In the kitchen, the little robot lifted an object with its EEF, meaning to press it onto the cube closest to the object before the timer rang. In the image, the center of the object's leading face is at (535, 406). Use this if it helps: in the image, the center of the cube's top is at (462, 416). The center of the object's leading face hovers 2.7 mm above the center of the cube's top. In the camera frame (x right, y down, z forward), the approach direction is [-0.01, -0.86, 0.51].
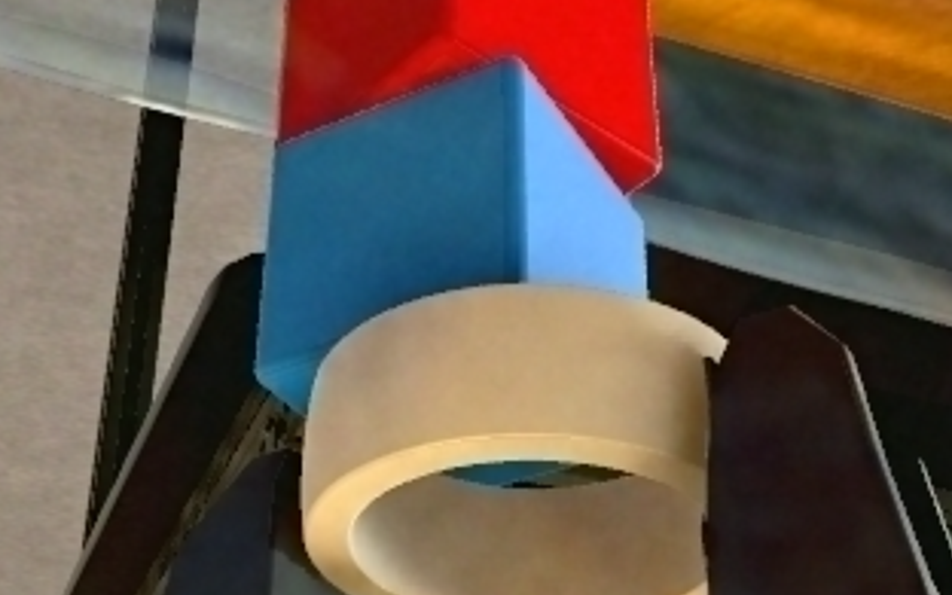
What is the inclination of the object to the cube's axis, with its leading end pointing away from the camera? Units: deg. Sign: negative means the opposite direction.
-0.4

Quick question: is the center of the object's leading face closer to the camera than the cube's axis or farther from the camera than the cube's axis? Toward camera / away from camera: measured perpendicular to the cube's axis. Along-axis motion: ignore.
Closer

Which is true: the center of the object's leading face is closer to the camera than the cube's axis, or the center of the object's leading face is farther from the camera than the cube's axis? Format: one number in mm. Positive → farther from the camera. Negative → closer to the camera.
-6

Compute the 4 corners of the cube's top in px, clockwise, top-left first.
(246, 382), (521, 294), (663, 448), (415, 514)

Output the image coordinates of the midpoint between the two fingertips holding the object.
(532, 438)

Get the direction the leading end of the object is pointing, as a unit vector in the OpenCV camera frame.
[0.01, -0.86, 0.51]

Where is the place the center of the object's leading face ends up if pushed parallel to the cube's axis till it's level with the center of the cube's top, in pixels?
(534, 381)
